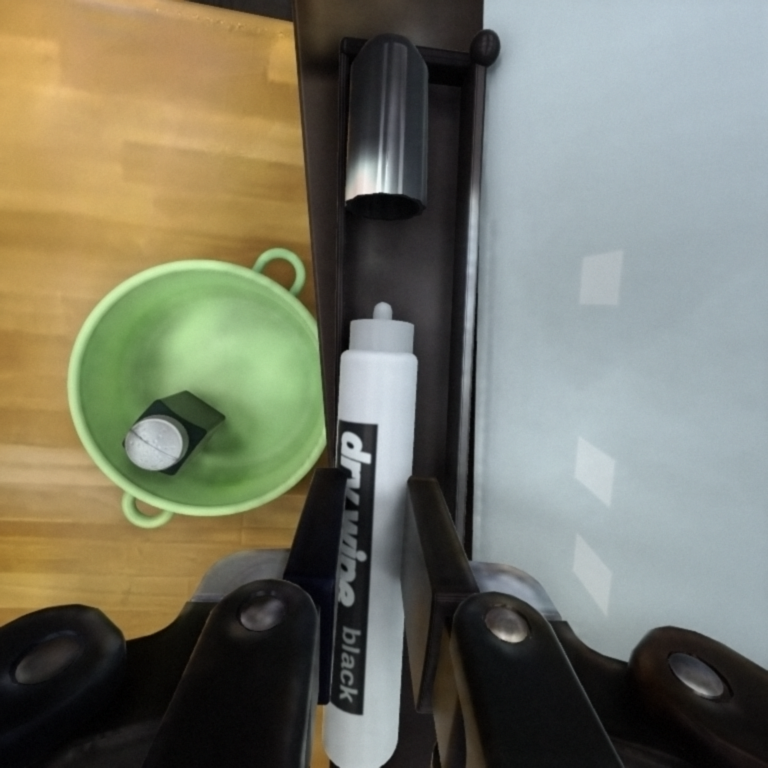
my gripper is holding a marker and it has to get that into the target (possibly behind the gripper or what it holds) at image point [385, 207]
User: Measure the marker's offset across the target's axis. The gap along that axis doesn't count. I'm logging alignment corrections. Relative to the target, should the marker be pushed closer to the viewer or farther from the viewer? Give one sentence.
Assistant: It should be pushed farther from the viewer.

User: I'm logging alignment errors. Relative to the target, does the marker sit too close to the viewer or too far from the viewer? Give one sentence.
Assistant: It sits too close to the viewer.

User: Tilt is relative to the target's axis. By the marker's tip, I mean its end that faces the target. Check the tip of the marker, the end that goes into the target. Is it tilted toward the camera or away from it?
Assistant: Away from it

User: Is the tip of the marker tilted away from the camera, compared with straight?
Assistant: Yes

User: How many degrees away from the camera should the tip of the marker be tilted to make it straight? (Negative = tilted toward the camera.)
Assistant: -5°
